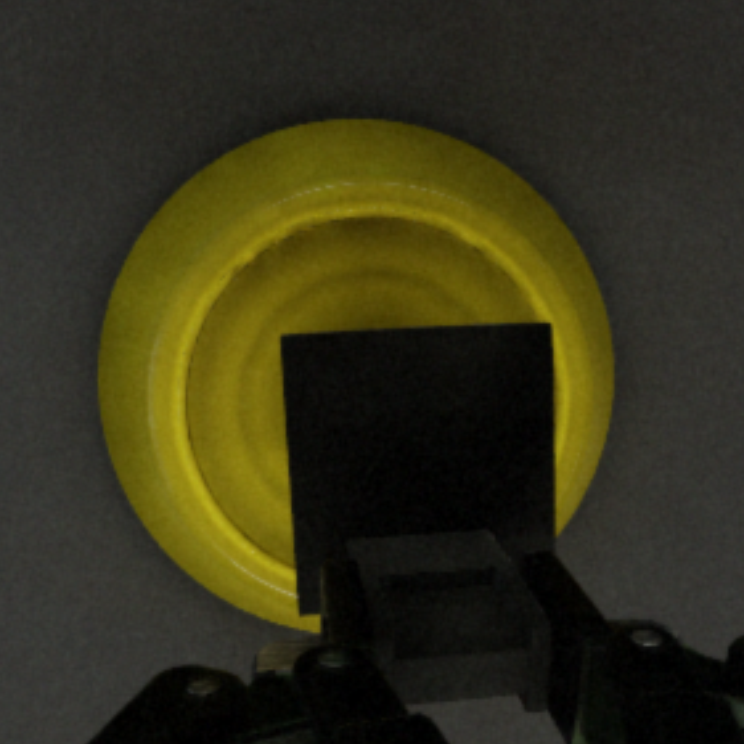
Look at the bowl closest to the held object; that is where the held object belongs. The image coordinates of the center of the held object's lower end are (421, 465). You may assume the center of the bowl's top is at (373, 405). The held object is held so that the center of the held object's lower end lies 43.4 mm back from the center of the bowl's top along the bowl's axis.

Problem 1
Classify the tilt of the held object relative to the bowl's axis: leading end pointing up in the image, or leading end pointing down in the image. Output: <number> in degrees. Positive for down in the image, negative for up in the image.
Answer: -4
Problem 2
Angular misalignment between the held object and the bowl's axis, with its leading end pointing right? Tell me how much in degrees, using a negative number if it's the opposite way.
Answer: -2
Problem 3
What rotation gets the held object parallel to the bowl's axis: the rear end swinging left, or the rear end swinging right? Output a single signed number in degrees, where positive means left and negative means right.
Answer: 2
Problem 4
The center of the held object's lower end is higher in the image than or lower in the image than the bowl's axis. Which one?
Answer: Lower
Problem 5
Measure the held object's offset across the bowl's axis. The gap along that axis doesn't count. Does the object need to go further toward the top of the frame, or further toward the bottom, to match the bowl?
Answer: Further toward the top
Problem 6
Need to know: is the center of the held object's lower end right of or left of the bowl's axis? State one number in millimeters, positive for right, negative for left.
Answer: 7.8
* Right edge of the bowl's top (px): (591, 408)
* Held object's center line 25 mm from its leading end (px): (441, 499)
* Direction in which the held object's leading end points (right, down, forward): [-0.03, -0.31, 0.95]
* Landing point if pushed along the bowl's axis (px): (402, 434)
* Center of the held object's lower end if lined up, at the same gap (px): (386, 430)
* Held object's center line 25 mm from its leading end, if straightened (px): (436, 490)
